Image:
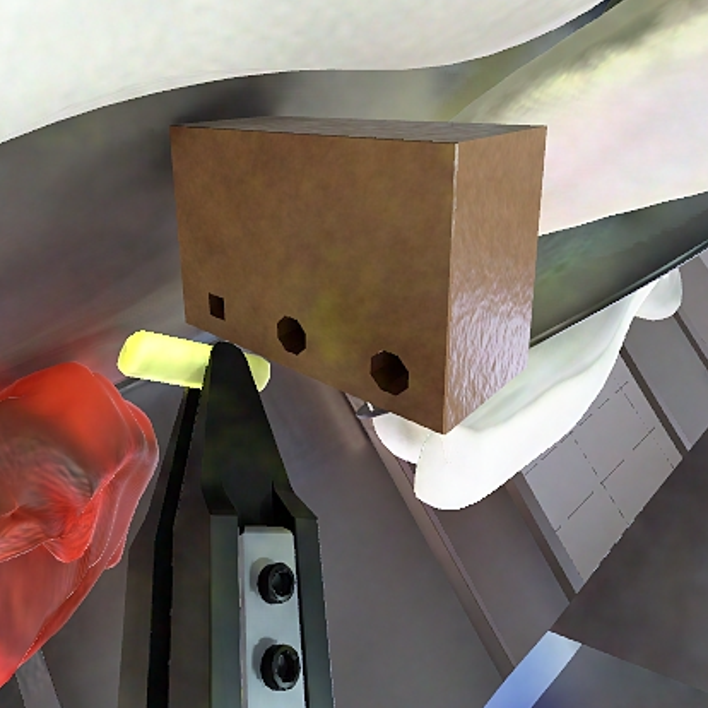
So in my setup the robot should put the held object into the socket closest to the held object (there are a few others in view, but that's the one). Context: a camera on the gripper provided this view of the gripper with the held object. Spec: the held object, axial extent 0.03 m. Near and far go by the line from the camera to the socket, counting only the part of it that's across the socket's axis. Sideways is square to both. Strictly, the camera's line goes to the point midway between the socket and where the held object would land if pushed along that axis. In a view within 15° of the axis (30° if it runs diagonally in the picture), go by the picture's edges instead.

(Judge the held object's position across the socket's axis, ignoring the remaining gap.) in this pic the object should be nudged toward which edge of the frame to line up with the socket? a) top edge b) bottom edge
a
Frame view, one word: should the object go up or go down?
up
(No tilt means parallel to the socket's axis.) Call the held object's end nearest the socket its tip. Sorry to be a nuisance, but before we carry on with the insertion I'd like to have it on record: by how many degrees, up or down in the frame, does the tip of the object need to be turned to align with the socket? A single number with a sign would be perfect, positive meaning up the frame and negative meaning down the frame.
+31°
